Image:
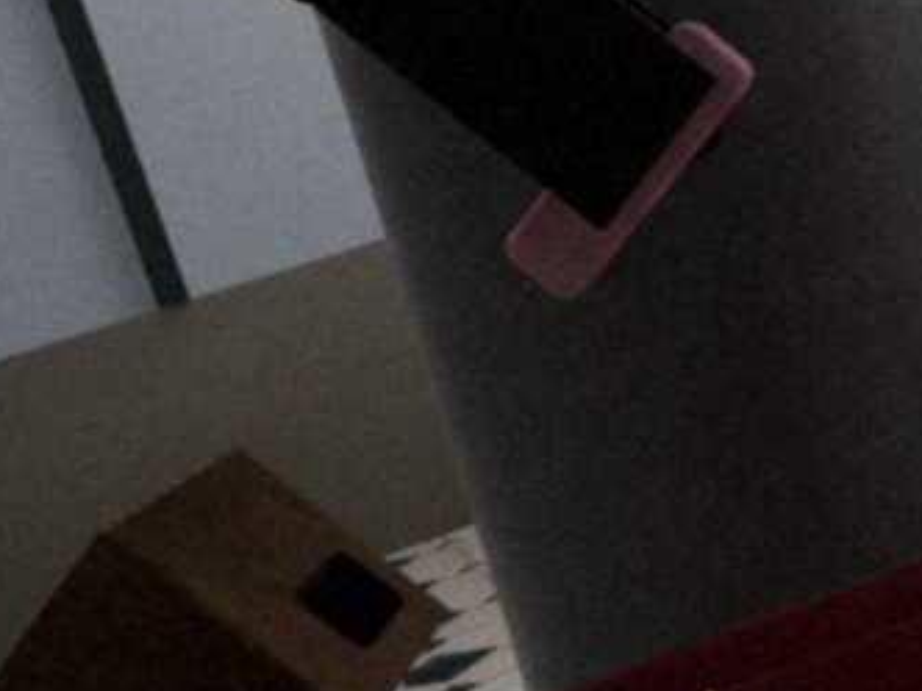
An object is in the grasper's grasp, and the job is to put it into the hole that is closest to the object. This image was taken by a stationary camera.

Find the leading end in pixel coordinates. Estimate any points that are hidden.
(543, 270)

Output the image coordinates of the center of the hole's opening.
(351, 597)

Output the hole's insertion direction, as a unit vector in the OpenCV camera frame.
[-0.61, 0.76, 0.22]

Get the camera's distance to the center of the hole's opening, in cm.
16.5 cm

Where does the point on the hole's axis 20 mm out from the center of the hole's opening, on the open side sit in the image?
(473, 439)

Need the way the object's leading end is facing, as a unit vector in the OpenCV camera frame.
[-0.63, 0.74, 0.22]

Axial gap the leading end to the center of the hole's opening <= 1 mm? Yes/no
no

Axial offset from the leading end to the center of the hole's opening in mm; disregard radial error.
36.6 mm

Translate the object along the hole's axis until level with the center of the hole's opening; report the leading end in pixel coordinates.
(317, 568)

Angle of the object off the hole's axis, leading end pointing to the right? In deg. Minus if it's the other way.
-1

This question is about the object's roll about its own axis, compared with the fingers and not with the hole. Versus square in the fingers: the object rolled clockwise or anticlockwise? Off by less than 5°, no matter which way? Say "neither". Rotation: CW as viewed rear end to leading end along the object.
neither

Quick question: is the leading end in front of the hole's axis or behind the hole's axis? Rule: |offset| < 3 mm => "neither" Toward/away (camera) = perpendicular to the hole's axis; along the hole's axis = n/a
neither
